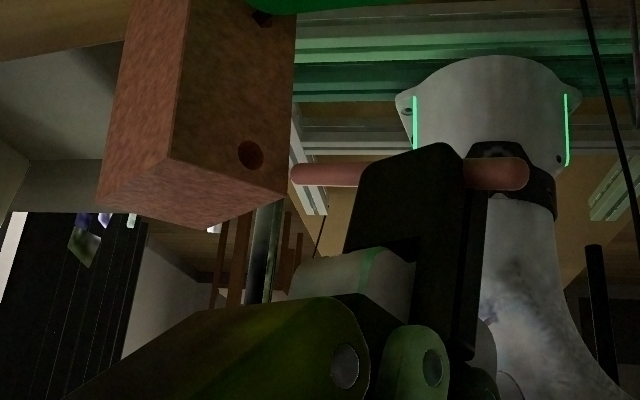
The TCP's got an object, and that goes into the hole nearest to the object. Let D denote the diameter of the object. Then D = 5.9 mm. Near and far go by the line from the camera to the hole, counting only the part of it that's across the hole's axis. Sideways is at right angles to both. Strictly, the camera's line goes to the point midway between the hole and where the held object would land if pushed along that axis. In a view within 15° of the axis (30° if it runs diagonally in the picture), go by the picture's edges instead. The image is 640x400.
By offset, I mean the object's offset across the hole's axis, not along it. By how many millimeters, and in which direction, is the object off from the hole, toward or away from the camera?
5.4 mm away from the camera
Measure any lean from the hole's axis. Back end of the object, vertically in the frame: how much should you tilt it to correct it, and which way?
14°, up
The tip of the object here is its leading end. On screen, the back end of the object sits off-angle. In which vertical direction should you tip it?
Up
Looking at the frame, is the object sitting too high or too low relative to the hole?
Too low
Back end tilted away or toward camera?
toward
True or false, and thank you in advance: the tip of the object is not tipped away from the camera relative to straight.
False
